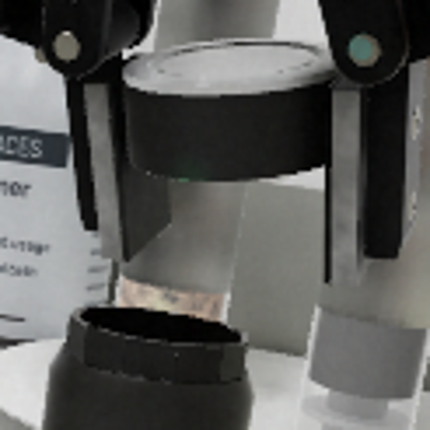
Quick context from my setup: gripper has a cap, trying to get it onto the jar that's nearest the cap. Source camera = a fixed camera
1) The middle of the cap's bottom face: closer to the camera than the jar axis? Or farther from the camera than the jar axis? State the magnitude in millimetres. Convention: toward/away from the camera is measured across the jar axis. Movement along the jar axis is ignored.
Hard to tell from this view: probably between 1.0 mm closer and 15.0 mm farther. I'd look again from closer, or from another side.
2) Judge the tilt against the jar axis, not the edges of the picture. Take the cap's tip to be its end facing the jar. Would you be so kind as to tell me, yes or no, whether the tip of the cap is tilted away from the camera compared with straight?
Yes
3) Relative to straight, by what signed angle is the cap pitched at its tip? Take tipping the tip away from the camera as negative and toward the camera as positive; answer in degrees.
-14.3°
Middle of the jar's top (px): [159, 324]
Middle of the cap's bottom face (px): [237, 150]
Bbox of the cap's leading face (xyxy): [129, 122, 349, 182]
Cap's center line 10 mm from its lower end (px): [236, 96]
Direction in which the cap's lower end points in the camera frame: [0.08, 0.89, 0.44]
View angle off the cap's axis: 74.9°
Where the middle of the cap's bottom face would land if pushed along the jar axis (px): [209, 330]
